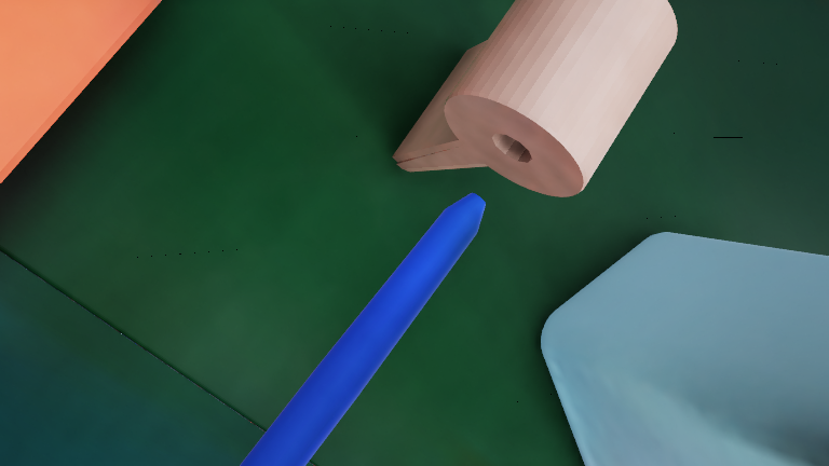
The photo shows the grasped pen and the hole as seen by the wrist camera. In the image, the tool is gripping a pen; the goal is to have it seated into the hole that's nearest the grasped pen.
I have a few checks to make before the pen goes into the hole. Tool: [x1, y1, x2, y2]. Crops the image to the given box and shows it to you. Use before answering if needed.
[380, 80, 670, 370]
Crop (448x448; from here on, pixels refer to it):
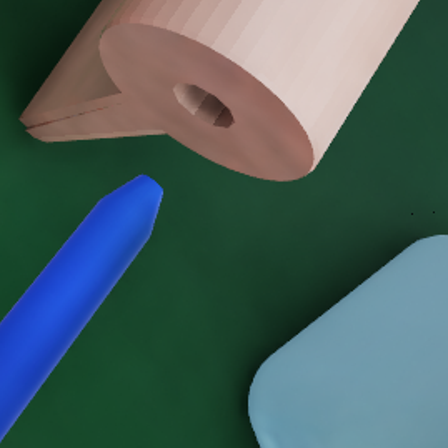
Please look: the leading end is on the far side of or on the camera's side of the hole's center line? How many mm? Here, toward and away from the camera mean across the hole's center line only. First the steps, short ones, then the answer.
Leading end at (151, 184), hole at (203, 105)
Gap along the axis ≈ 10.0 mm
Pushed straight in, it lands at (199, 110)
Its miss has a component of 6.3 px away from the camera
Scale that way ≈ 3.6 px/mm
Offset = 6.3 / 3.6 = 1.8 mm
Answer: 1.8 mm to the far side
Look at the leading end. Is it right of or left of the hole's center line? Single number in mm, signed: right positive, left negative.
-0.1
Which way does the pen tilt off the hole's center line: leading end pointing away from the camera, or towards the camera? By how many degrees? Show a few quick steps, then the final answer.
Leading end at (151, 184)
20 mm back along its center line: (37, 331)
If it were straight, that would be at (48, 339)
The difference has a component of 0.9 px towards the camera
At about 1.7 px/mm, that's 0.9 / 1.7 = 0.5 mm
Its rear end leans asin(0.5 / 20) = 1° that way, so its leading end points away from the camera
Answer: 1° away
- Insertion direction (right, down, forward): [0.54, -0.80, 0.24]
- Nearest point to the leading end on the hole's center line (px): (154, 180)
